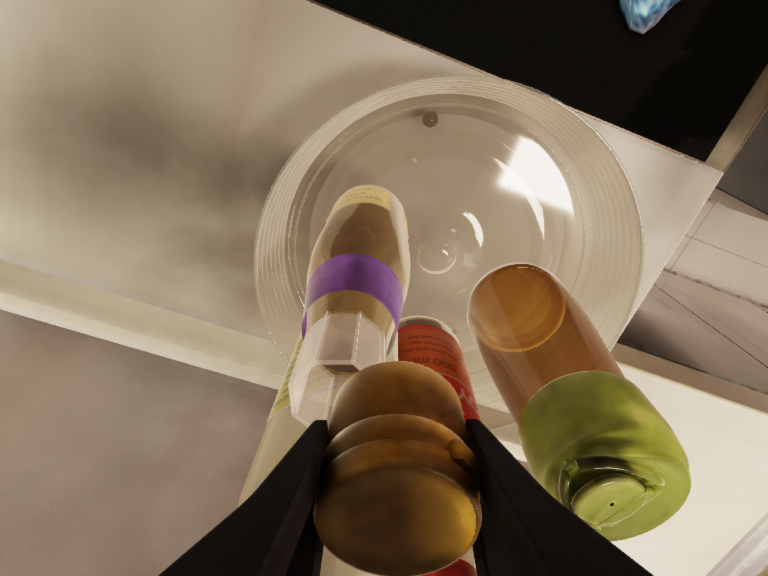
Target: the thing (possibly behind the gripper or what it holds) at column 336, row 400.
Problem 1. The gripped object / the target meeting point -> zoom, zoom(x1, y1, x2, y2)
zoom(210, 176, 610, 576)
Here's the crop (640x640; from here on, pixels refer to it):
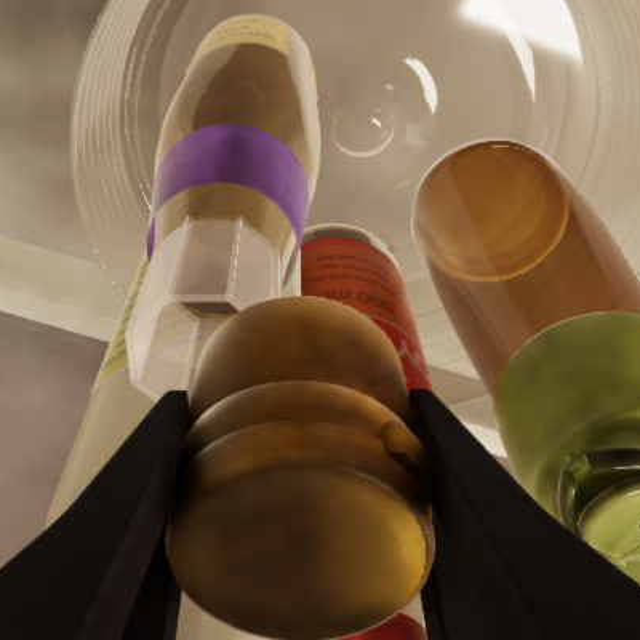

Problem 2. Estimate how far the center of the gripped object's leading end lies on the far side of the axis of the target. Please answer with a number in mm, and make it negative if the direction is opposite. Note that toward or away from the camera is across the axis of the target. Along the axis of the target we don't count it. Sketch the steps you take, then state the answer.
Leading end at (299, 380), target at (202, 359)
Gap along the axis ≈ 7.9 mm
Pushed straight on, it lands at (298, 350)
Its miss has a component of 15.6 px towards the camera
Scale that way ≈ 4.65 px/mm
Offset = 15.6 / 4.65 = 3.4 mm
Answer: -3.4

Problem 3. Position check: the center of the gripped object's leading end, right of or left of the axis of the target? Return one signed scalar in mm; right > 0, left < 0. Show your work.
Leading end at (299, 380), target at (202, 359)
Gap along the axis ≈ 7.9 mm
Pushed straight on, it lands at (298, 350)
Its miss has a component of 95.3 px right
Scale that way ≈ 5.69 px/mm
Offset = 95.3 / 5.69 = 16.7 mm
Answer: 16.7

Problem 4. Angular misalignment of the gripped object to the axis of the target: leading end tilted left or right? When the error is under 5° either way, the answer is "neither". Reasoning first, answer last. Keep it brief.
Leading end at (299, 380)
30 mm back along its center line: (299, 537)
If it were straight, that would be at (302, 536)
The difference has a component of 2.3 px left
At about 7.89 px/mm, that's 2.3 / 7.89 = 0.3 mm
Its rear end leans asin(0.3 / 30) = 1° that way, so its leading end points right
Answer: neither

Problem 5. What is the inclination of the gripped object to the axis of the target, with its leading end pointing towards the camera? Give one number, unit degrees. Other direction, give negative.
0

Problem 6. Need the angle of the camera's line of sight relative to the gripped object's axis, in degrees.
40°

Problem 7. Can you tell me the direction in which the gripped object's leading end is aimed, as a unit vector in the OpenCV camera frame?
[0.03, -0.41, 0.91]
